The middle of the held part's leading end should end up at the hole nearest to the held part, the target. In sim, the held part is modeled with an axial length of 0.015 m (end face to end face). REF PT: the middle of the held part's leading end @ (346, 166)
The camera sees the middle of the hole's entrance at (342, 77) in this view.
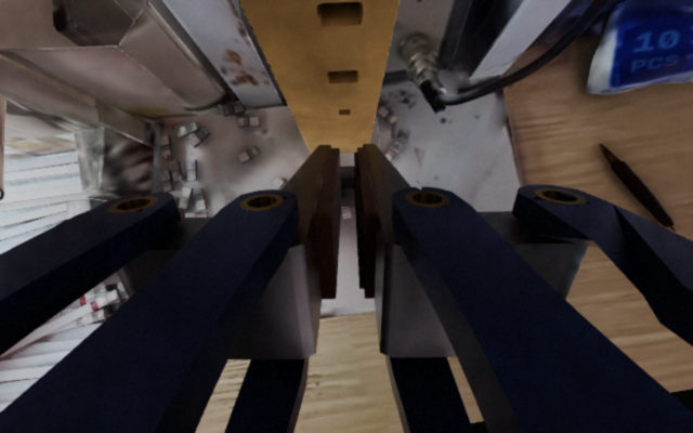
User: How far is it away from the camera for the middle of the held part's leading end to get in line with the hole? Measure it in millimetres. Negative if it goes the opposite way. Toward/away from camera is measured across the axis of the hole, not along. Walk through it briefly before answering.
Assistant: Leading end at (346, 166), hole at (342, 77)
Gap along the axis ≈ 33.3 mm
Pushed straight in, it lands at (343, 82)
Its miss has a component of 4.8 px away from the camera
Scale that way ≈ 1.49 px/mm
Offset = 4.8 / 1.49 = 3.2 mm
=> -3.2
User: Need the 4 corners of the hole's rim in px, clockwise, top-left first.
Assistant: (325, 71), (359, 70), (359, 82), (327, 83)
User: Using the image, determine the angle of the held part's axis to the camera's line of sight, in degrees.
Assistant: 80°
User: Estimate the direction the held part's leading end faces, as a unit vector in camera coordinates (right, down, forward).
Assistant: [-0.04, -1.00, 0.00]
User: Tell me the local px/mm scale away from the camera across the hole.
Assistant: 1.5
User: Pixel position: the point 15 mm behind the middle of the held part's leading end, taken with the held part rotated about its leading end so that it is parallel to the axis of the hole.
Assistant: (348, 206)
